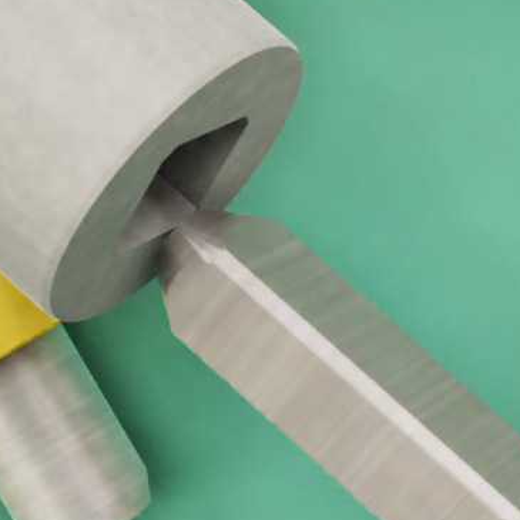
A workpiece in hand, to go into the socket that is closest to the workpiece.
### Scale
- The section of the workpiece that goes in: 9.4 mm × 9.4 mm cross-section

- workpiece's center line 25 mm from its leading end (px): (417, 448)

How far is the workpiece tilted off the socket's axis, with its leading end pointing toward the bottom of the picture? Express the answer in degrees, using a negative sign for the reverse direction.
0
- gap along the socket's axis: 0.5 mm
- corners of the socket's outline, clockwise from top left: (169, 149), (255, 111), (190, 219), (104, 263)

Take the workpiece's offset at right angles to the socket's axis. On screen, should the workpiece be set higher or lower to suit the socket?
higher

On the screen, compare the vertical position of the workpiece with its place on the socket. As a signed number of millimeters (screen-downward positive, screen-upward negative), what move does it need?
-2.9 mm
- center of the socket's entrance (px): (180, 186)
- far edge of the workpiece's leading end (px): (191, 245)

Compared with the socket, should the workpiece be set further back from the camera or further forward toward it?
Further forward

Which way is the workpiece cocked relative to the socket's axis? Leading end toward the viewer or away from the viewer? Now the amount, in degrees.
0 degrees
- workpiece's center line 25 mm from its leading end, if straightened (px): (418, 446)
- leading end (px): (181, 237)
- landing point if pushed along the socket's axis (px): (177, 233)
